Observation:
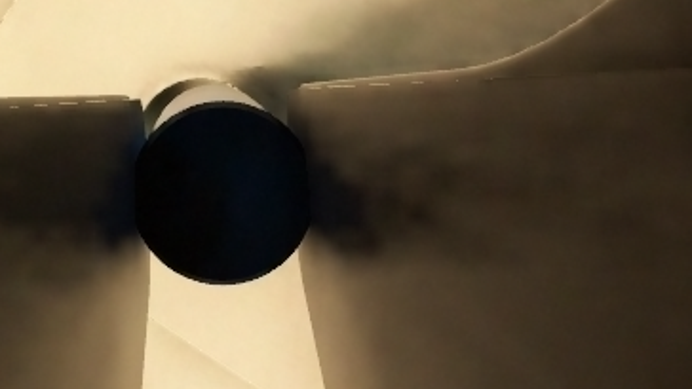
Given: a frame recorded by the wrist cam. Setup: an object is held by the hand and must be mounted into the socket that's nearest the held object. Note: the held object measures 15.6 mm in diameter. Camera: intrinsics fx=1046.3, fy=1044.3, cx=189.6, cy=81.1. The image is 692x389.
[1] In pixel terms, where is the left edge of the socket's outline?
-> (135, 142)

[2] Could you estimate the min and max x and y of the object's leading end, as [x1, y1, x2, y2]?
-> [153, 84, 272, 203]

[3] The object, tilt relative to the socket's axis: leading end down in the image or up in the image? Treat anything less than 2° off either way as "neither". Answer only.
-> down

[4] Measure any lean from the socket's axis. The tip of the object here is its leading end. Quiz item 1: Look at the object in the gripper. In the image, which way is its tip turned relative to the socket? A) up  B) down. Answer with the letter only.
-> B

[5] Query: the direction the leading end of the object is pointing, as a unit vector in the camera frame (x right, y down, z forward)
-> [0.00, -0.03, 1.00]

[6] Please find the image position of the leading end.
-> (212, 144)

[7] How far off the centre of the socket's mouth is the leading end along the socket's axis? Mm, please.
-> Hard to tell when looking along the axis: probably 0 to 13 mm. A side view would help.

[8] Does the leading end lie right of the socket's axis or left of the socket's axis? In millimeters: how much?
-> 1.5 mm right

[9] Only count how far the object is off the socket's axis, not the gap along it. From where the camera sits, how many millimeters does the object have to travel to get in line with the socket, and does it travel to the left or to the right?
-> 1.5 mm, to the left

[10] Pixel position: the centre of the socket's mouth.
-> (200, 142)

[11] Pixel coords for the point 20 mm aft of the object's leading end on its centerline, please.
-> (215, 159)

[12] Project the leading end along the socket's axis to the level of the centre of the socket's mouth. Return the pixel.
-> (212, 140)

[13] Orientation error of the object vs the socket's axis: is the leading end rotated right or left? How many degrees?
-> 1° right

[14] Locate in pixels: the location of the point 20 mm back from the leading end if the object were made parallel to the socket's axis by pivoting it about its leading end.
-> (219, 176)
